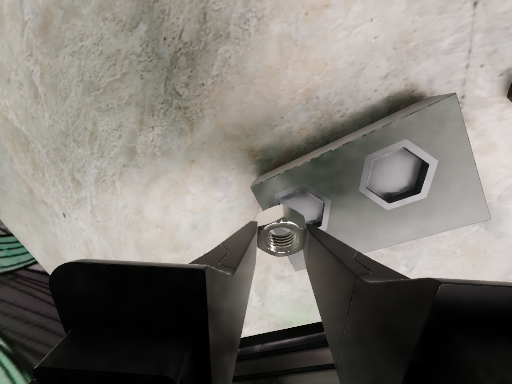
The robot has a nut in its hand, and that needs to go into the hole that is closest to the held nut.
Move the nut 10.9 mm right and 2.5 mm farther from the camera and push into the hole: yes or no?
No. Swing the nut's back end 10 deg left and 11 deg closer to the camera, pivoting on its leading end. Then make that move, and slide it straight in.
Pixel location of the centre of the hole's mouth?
(300, 212)
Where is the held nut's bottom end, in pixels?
(280, 223)
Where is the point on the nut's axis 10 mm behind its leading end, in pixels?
(280, 236)
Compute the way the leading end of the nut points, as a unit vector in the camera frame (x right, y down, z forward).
[0.05, -0.52, 0.85]
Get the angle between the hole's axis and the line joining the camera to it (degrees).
25 deg
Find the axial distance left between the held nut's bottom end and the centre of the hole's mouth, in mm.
23.5 mm
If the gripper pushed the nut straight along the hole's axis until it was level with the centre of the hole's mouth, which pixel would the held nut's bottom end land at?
(284, 206)
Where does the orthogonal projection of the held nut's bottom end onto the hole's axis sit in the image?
(299, 231)
